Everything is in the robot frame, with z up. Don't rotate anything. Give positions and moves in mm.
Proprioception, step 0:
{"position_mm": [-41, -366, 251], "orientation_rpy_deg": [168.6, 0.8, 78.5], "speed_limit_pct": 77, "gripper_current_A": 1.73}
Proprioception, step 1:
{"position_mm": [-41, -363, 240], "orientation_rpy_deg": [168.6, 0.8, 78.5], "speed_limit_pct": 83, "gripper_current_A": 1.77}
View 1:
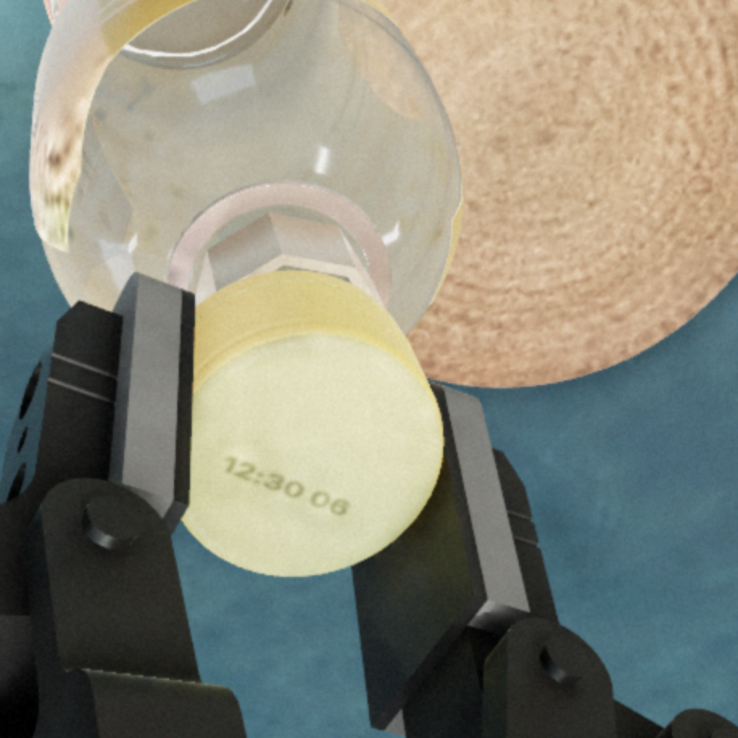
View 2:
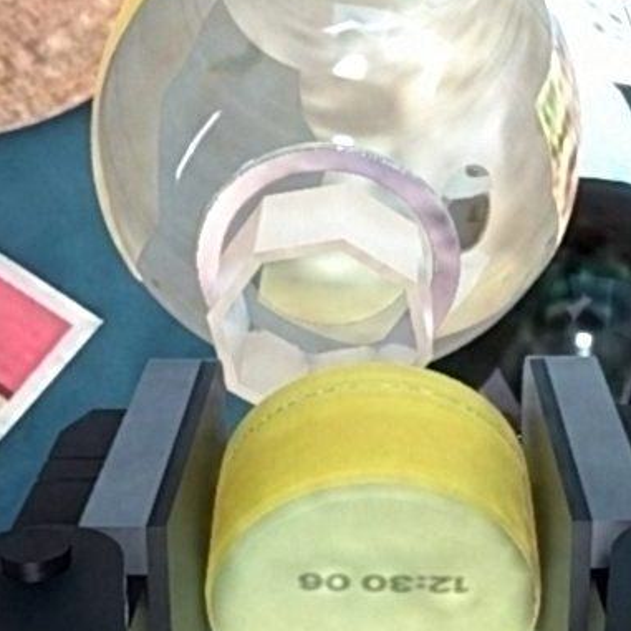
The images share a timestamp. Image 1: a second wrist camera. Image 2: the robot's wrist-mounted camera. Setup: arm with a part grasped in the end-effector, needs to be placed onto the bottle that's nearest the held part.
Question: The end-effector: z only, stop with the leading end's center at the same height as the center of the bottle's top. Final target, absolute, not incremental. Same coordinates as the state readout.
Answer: [-41, -363, 218]
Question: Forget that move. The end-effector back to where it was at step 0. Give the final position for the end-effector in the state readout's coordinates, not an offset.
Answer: [-41, -366, 251]
